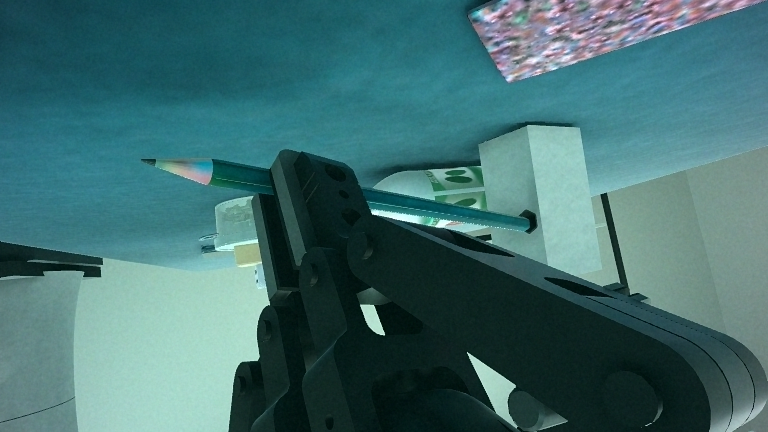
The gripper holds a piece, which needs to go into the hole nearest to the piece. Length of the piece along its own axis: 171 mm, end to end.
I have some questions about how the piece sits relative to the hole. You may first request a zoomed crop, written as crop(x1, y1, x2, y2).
crop(470, 170, 570, 270)
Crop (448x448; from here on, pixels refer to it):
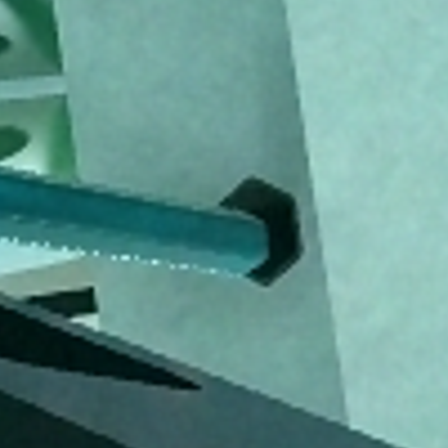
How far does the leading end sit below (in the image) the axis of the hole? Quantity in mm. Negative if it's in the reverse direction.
+1.2
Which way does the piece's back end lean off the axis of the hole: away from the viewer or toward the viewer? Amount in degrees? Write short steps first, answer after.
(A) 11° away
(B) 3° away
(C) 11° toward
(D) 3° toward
If it were straight, the piece would be seen about 41° from end-on
It's seen about 30° from end-on
Its back end leans 41 - 30 = 11° toward the viewer, so its leading end points away from the viewer
Answer: C
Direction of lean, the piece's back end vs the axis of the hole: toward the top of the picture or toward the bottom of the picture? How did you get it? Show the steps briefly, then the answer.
Leading end at (241, 243)
30 mm back along its center line: (85, 218)
If it were straight, that would be at (43, 268)
The difference has a component of 44.3 px toward the top of the picture
At about 9.78 px/mm, that's 44.3 / 9.78 = 4.5 mm
Its back end leans asin(4.5 / 30) = 9° that way, so its leading end points toward the bottom of the picture
Answer: up
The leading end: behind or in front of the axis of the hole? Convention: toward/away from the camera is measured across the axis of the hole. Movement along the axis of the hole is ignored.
in front
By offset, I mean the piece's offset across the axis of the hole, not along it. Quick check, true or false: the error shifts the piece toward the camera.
True
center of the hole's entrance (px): (258, 231)
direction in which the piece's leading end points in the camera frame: [0.74, 0.10, 0.66]
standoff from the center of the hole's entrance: 5.5 mm
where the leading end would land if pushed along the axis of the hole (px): (275, 239)
